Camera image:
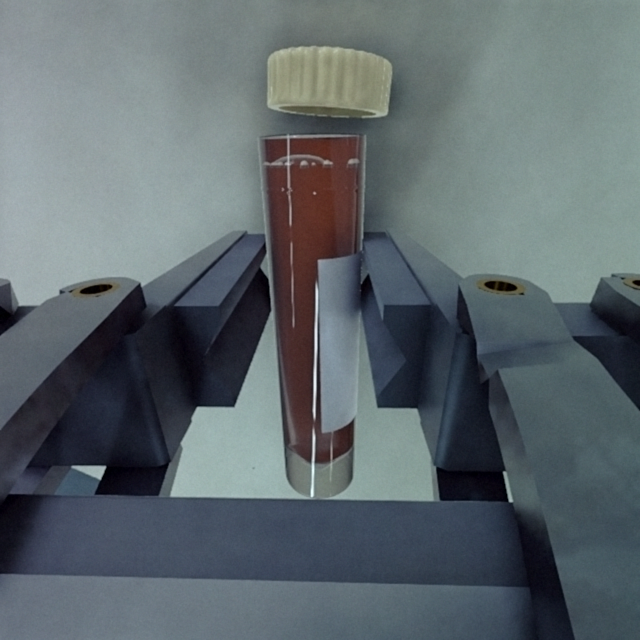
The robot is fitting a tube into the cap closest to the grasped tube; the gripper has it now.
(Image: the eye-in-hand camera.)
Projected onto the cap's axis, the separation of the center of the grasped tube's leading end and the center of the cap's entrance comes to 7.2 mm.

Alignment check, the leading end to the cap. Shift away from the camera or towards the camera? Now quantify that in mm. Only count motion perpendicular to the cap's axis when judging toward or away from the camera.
Can't tell exactly from this view: somewhere between 10.0 mm away and 23.0 mm away. A closer look or another angle would help.
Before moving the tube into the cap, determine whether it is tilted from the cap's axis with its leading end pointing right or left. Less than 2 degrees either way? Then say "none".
Left
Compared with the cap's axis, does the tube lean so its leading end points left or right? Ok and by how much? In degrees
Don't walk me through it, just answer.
4 degrees left
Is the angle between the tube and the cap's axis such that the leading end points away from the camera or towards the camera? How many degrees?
2 degrees away
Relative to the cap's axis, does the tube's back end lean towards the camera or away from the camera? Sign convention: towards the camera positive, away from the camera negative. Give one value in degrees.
+2
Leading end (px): (311, 136)
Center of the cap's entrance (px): (327, 111)
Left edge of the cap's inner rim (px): (278, 107)
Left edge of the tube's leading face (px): (258, 137)
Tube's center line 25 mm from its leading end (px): (314, 235)
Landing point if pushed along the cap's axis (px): (313, 103)
